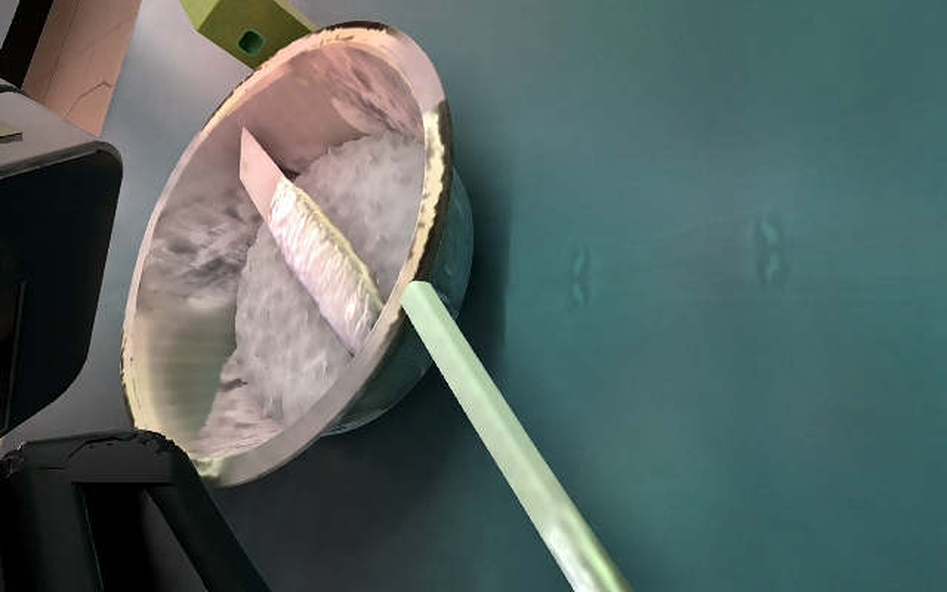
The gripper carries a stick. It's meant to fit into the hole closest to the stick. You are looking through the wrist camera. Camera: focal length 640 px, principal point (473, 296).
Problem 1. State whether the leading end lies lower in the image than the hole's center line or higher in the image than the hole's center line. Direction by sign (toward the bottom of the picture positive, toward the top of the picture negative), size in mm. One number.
-6
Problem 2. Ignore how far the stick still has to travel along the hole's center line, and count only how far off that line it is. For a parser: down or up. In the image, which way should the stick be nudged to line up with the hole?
down
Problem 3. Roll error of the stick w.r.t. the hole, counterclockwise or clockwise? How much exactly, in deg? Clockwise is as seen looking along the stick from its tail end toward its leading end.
16 deg counterclockwise
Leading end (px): (414, 291)
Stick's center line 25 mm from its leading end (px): (471, 376)
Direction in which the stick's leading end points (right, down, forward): [-0.48, -0.64, 0.61]
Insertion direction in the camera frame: [-0.48, -0.64, 0.61]
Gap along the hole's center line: 143 mm
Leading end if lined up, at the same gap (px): (425, 306)
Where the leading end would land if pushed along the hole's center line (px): (240, 27)
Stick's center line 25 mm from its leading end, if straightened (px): (470, 376)
